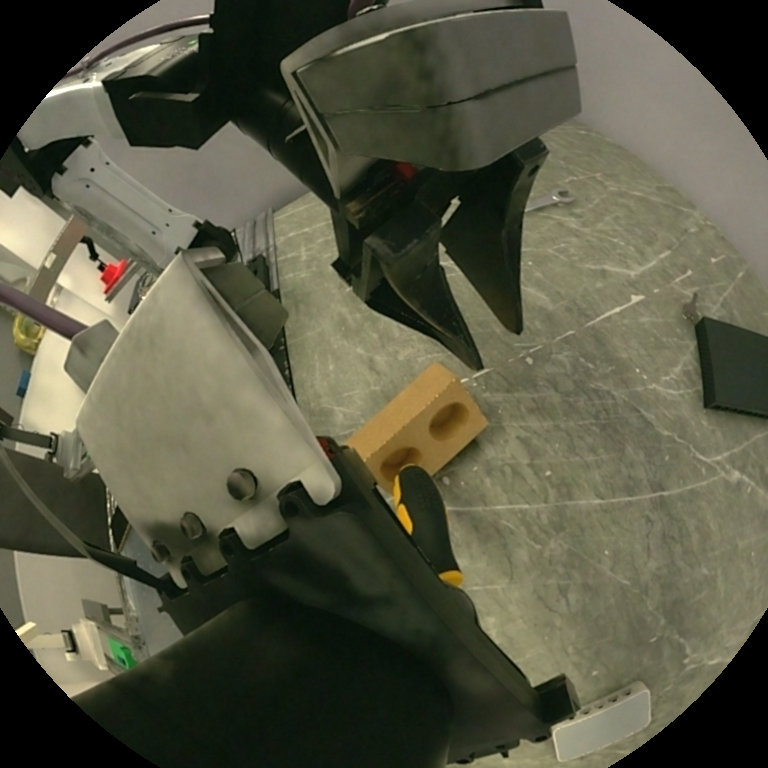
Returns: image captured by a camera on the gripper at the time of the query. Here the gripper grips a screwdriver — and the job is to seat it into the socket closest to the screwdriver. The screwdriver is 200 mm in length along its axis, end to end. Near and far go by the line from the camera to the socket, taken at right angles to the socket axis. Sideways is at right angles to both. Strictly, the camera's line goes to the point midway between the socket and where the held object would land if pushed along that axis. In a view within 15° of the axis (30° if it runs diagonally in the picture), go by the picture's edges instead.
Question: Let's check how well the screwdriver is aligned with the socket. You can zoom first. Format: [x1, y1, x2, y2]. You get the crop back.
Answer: [320, 410, 500, 590]
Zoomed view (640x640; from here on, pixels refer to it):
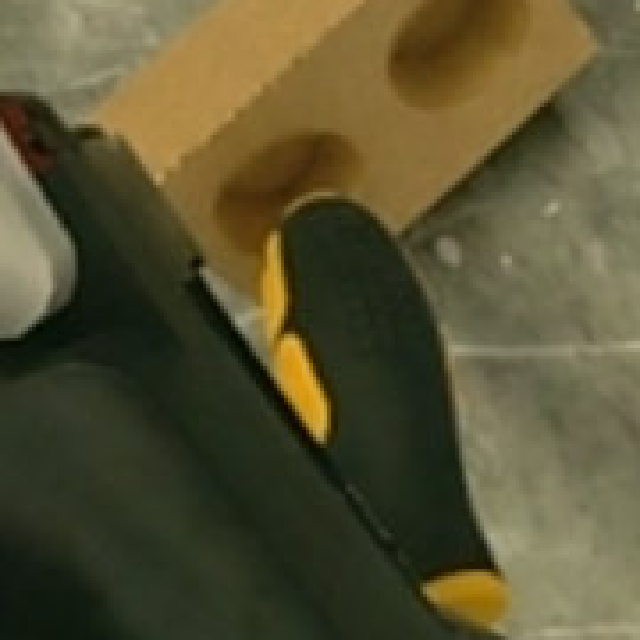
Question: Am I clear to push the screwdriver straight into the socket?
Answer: No. Swing the screwdriver's back end 10° right and 6° farther from the camera, pivoting on its leading end. Then push it straight in.
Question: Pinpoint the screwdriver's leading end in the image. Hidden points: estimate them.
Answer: [316, 220]
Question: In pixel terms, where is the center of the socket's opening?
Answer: [290, 195]
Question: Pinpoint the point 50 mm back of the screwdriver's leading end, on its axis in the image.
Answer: [373, 390]
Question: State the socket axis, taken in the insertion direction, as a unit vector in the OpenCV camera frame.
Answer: [-0.34, -0.38, 0.86]
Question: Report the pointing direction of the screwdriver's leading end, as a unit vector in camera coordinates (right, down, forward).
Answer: [-0.14, -0.39, 0.91]
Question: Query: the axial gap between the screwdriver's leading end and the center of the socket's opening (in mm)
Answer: 9.5 mm
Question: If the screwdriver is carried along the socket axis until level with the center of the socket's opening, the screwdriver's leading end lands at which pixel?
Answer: [299, 195]
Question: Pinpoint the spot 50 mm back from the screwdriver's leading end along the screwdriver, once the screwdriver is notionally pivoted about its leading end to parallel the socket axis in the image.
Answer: [424, 381]
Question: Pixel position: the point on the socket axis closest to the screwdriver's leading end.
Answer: [307, 221]
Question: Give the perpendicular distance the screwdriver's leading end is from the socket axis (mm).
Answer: 2.3 mm
